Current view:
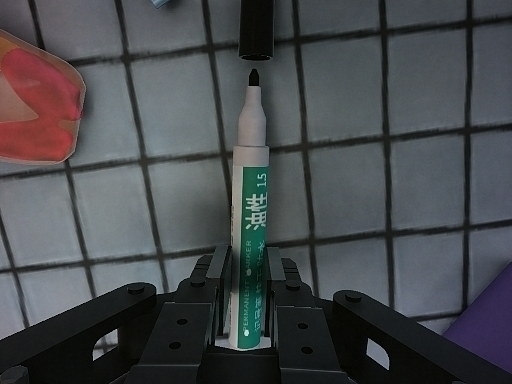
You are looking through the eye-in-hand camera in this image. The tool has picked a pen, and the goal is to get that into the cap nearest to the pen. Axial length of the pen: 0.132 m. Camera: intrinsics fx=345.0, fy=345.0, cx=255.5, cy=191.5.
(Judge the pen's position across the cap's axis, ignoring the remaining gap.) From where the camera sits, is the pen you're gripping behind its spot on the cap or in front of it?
In front
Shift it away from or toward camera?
Away
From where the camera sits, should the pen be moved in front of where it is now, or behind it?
behind
